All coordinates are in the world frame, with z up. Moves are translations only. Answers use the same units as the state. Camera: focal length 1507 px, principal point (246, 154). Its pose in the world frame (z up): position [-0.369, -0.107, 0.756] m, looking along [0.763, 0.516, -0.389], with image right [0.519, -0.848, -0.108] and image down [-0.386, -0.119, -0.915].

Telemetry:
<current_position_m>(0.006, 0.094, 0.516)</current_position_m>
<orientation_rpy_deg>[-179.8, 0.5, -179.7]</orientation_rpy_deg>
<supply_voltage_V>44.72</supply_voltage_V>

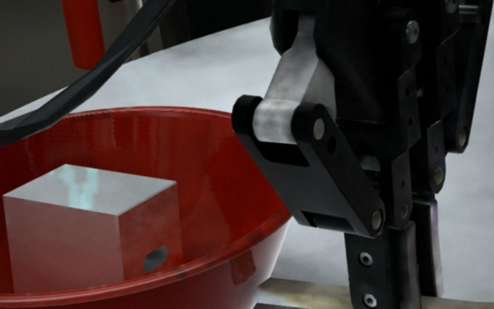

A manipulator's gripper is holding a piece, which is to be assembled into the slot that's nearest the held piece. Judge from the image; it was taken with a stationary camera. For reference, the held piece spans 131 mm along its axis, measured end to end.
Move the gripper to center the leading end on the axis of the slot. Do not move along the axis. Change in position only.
(0.002, 0.000, 0.003)
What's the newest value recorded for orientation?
[-179.8, 0.5, -179.7]
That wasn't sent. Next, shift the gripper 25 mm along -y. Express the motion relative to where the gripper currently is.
(0.000, -0.025, 0.000)
